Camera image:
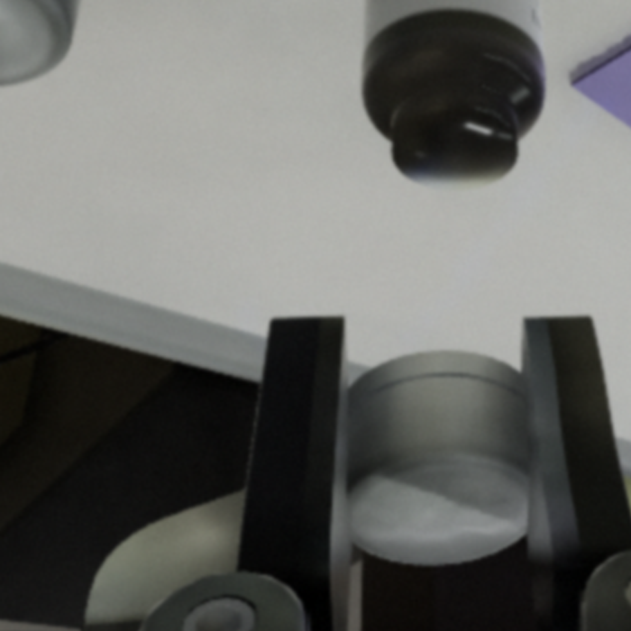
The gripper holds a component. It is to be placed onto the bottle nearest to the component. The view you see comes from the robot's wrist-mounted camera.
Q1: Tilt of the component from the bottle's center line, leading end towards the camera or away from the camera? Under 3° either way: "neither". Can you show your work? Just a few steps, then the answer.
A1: If it were straight, the component would be seen about 63° from end-on
It's seen about 53° from end-on
Its tail end leans 63 - 53 = 10° towards the camera, so its leading end points away from the camera
=> away
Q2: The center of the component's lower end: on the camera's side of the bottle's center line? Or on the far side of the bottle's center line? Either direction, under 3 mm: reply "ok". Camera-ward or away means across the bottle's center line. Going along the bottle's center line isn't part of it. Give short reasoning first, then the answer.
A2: Leading end at [439, 409], bottle at [455, 154]
Gap along the axis ≈ 38.1 mm
Pushed straight on, it lands at [438, 136]
Its miss has a component of 18.0 px towards the camera
Scale that way ≈ 4.79 px/mm
Offset = 18.0 / 4.79 = 3.8 mm
=> camera's side
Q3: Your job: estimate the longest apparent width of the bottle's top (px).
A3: 127
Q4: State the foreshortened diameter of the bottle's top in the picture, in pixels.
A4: 76
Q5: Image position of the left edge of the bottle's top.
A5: [390, 154]
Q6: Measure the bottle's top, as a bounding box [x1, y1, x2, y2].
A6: [391, 114, 518, 190]
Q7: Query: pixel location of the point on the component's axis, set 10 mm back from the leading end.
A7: [441, 486]
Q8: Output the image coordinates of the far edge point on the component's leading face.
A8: [440, 465]
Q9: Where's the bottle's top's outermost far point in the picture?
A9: [455, 190]
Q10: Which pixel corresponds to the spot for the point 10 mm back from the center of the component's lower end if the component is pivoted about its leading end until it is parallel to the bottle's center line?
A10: [440, 494]
